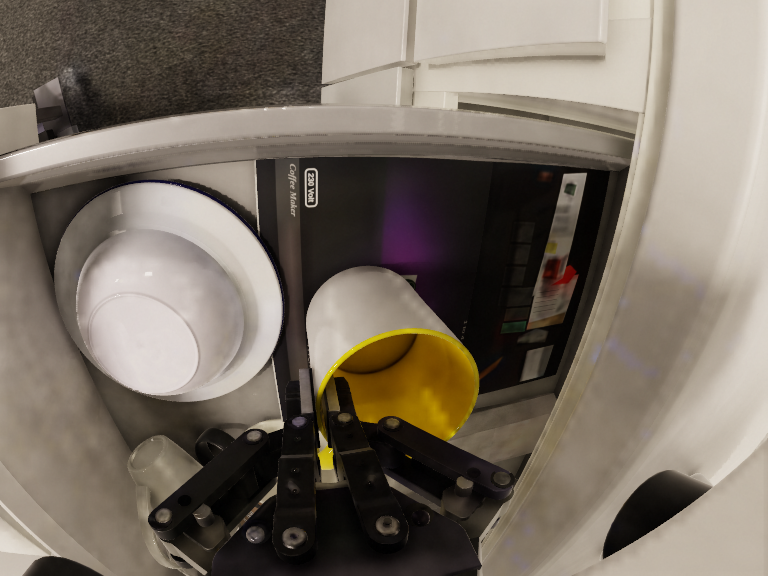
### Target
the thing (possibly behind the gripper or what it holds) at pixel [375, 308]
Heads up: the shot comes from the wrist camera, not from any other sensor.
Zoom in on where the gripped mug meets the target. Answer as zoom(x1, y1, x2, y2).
zoom(120, 90, 560, 530)
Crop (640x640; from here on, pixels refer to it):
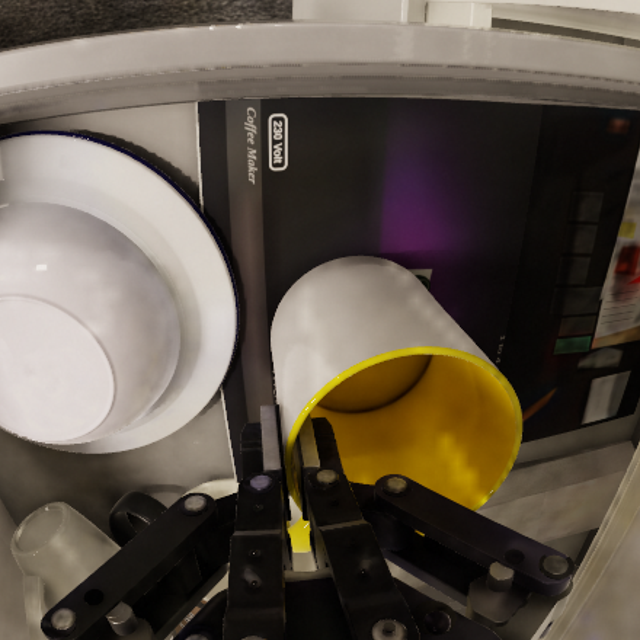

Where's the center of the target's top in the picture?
(371, 317)

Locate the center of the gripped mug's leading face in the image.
(355, 335)

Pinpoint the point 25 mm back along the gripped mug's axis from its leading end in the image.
(365, 359)

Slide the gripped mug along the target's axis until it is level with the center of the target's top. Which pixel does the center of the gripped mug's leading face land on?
(352, 328)

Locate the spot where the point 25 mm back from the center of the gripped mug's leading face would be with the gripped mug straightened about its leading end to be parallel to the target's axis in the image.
(367, 365)

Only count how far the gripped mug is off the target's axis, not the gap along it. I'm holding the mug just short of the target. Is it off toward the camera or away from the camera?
It's off away from the camera.

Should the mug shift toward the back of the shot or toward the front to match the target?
Toward the front

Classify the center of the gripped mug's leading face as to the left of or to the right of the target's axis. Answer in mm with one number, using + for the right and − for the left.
-10.6

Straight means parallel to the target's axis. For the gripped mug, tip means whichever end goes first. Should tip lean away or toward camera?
toward

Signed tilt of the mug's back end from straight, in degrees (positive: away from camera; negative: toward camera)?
-8°

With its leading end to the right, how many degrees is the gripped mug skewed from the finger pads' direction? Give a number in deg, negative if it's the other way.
-1
